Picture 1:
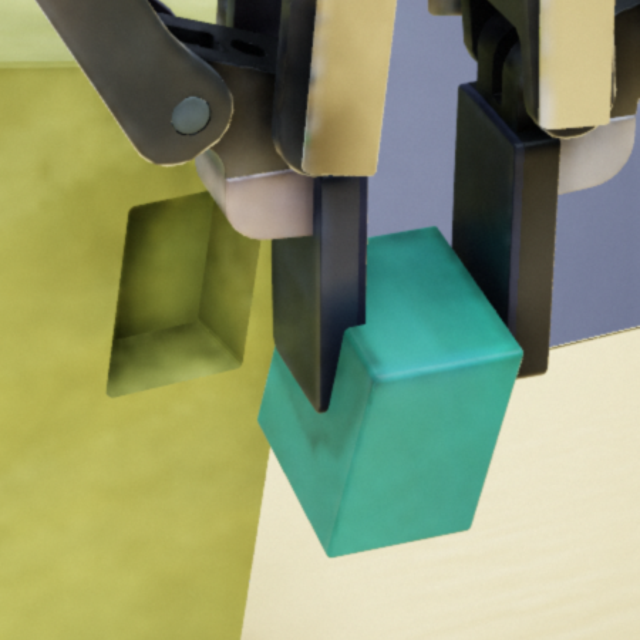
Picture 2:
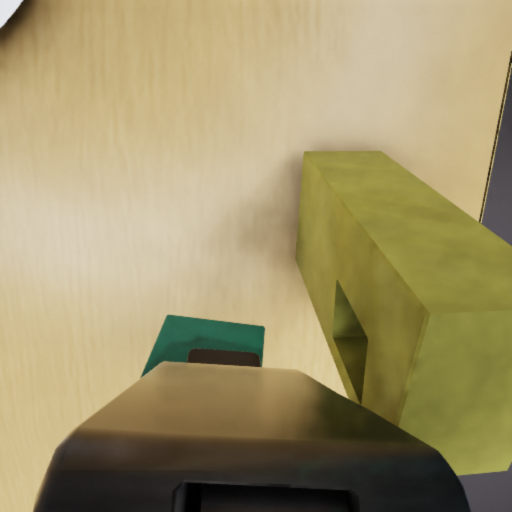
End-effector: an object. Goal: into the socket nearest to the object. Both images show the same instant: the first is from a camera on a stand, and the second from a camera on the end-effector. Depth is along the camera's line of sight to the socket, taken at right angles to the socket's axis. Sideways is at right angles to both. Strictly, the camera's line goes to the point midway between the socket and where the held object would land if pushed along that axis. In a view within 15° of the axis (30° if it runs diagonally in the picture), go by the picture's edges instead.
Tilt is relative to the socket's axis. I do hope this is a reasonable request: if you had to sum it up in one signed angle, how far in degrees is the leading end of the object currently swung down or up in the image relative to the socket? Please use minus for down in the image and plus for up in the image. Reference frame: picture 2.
-10°
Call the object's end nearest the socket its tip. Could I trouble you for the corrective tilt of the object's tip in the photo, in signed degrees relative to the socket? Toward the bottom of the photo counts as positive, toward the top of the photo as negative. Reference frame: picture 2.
-10°
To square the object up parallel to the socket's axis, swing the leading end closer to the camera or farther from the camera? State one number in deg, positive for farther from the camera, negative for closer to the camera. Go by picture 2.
5
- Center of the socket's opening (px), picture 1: (186, 289)
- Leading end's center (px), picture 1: (344, 323)
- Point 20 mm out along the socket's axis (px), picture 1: (238, 342)
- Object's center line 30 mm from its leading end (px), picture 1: (419, 444)
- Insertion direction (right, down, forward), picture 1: [-0.36, -0.40, 0.85]
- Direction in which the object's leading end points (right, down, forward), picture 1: [-0.27, -0.55, 0.79]
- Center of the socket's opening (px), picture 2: (347, 337)
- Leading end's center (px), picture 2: (259, 385)
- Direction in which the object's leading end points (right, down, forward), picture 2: [0.99, 0.11, -0.02]
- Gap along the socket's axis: 29.7 mm
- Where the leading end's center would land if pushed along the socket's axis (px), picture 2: (349, 379)
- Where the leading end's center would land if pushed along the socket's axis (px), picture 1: (261, 246)
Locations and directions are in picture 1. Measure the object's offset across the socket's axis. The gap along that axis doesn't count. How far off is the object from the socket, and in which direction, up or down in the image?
13.0 mm up
